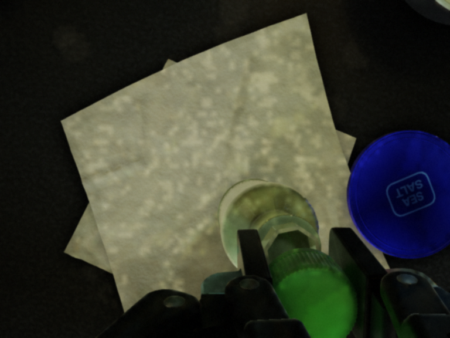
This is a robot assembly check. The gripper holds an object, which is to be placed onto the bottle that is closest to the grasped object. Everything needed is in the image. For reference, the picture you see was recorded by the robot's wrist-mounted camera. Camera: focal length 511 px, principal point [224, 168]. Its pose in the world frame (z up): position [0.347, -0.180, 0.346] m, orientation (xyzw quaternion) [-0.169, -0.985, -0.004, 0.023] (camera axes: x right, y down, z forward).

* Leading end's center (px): [302, 289]
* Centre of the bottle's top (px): [292, 255]
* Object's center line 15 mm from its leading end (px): [312, 309]
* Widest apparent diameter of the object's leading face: 86 px
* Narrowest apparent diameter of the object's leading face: 80 px
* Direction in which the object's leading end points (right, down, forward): [-0.04, -0.15, 0.99]
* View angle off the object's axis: 24°

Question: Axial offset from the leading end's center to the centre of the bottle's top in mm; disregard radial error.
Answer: Unclear from nearly end-on: probably 16 to 35 mm. A look from the side would help.
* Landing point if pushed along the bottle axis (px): [288, 273]
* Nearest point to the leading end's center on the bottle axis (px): [307, 269]

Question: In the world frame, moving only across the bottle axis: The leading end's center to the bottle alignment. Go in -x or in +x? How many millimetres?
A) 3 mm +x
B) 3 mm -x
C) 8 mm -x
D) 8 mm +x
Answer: B

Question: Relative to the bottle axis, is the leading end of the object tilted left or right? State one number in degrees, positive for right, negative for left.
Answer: 0

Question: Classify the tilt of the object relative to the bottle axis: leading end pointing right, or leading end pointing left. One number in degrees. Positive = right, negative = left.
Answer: 0

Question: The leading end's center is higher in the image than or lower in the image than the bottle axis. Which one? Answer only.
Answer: Lower

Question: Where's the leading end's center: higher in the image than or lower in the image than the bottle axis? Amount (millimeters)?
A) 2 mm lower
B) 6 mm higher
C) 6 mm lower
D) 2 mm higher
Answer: C

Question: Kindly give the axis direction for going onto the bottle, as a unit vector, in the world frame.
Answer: [0.00, 0.00, -1.00]

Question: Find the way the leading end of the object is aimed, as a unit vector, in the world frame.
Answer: [-0.06, -0.14, -0.99]

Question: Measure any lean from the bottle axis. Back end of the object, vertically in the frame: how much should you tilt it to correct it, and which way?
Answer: 9°, up

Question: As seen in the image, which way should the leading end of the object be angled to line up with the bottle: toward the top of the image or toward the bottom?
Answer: bottom

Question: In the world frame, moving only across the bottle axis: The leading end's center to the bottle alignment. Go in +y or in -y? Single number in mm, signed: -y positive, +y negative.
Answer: 5

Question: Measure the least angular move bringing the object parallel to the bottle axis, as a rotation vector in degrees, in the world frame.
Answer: [8, -3, 0]
